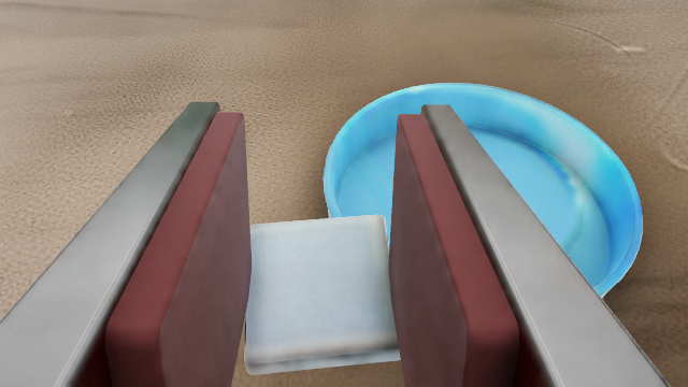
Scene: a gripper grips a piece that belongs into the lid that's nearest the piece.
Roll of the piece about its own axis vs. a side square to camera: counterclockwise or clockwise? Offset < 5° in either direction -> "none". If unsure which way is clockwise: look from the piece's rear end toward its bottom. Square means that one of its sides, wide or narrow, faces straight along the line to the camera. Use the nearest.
none
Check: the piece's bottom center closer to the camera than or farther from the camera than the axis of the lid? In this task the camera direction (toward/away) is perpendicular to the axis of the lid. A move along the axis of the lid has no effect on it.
Closer
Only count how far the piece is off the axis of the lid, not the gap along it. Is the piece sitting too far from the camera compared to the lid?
No
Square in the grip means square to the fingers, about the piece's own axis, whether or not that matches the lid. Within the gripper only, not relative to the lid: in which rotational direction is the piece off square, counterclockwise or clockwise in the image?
Counterclockwise
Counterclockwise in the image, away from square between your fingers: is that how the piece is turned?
Yes
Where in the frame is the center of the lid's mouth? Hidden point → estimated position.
(480, 179)
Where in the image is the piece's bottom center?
(321, 294)
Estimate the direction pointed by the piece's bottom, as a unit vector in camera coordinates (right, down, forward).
[-0.02, 0.67, 0.74]
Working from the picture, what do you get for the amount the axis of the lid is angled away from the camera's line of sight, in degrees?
45°
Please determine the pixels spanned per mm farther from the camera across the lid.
3.3
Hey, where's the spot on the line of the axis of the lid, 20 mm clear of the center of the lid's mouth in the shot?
(499, 108)
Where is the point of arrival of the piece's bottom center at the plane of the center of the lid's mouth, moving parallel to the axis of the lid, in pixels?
(321, 385)
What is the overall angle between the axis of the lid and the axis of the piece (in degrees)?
0°
